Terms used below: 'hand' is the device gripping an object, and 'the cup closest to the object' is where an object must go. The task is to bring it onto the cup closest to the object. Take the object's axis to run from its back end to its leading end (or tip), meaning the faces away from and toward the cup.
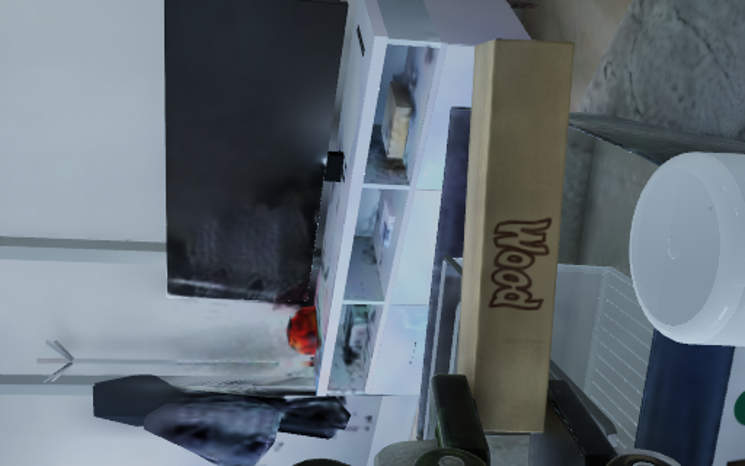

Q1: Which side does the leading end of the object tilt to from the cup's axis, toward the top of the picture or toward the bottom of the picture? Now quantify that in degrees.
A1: 0.9° up

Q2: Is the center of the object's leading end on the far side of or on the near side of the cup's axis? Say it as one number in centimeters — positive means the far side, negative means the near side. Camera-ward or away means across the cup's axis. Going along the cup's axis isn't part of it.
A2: -1.75

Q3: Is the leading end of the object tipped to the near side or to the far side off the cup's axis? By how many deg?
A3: 9.1° to the near side

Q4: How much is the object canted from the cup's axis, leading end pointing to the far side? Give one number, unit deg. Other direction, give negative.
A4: -9.1

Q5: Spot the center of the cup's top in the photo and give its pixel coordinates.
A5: x=671, y=246

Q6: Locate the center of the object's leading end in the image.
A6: x=544, y=234

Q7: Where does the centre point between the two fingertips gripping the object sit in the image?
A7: x=496, y=420

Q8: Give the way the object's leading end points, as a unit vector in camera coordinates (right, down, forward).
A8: [1.00, 0.03, 0.03]

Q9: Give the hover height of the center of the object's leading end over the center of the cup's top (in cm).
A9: 3.89

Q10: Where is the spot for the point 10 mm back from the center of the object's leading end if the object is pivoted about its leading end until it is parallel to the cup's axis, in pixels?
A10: x=496, y=232

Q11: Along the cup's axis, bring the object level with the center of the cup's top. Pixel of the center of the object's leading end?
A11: x=718, y=242
